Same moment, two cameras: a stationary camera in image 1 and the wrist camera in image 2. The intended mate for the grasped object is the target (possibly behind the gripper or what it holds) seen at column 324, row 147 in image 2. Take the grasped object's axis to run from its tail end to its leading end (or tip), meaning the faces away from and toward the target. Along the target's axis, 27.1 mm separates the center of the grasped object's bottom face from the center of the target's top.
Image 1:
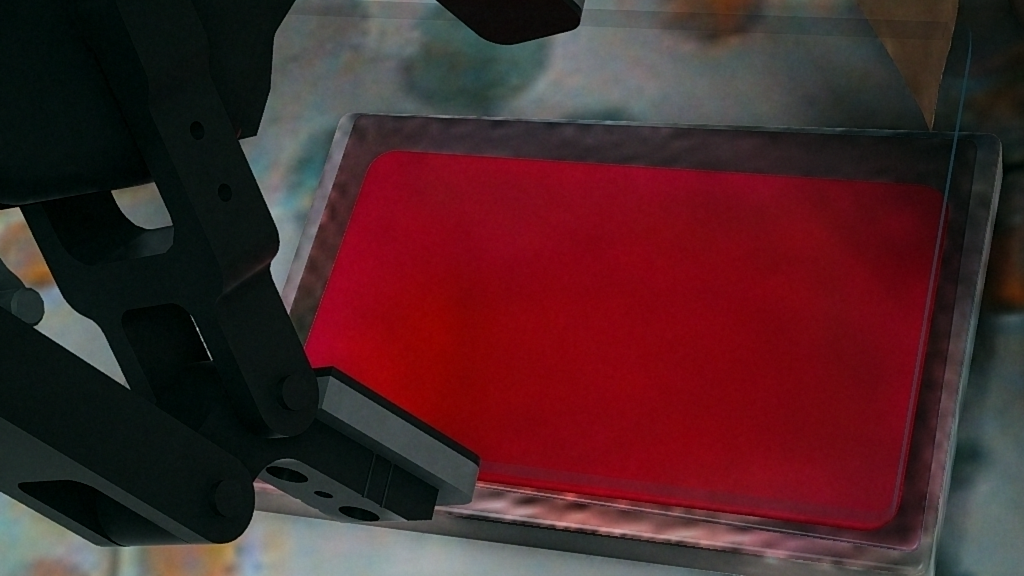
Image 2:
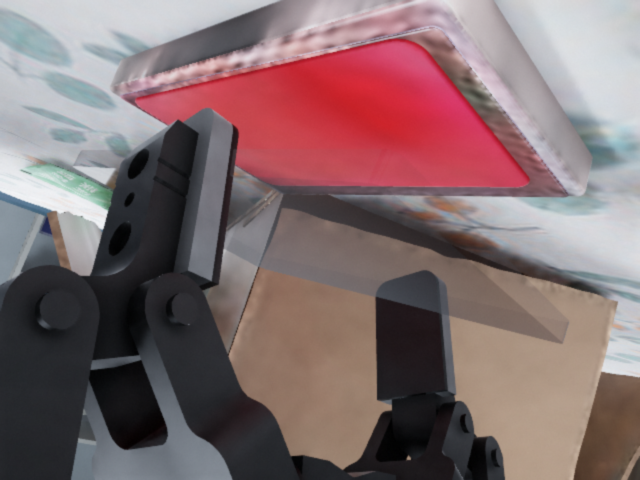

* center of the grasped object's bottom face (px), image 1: (549, 233)
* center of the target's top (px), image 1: (606, 298)
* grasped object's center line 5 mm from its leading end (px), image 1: (543, 219)
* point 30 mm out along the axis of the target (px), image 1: (570, 209)
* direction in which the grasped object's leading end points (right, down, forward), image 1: [0.21, 0.43, 0.88]
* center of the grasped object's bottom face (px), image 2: (297, 228)
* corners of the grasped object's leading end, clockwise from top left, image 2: (76, 150), (394, 148), (579, 328), (265, 255)
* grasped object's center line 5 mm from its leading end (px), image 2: (290, 244)
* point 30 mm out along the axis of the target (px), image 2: (293, 241)
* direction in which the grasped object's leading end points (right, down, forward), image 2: [0.37, -0.90, 0.20]
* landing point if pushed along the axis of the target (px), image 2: (325, 141)
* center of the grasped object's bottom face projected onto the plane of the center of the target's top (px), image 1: (582, 313)

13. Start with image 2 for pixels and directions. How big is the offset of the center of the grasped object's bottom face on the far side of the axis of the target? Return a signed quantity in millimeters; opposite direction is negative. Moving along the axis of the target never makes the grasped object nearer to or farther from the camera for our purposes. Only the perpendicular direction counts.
-4.9

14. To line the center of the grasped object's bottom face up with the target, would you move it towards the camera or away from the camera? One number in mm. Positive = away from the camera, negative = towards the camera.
4.9

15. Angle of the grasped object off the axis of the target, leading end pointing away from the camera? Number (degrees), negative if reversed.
0

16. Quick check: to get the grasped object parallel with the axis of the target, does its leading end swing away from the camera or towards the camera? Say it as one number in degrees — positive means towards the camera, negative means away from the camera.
0

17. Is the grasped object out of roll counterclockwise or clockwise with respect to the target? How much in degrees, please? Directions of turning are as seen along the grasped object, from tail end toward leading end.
counterclockwise, 1°

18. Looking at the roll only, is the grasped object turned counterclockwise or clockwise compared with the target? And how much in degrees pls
counterclockwise, 1°

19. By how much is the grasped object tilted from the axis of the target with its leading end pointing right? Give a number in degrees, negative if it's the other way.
5

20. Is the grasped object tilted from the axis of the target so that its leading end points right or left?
right

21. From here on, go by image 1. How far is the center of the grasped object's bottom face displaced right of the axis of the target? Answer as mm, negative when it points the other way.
-4.8

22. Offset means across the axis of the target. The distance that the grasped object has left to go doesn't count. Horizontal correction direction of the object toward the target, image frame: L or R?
R
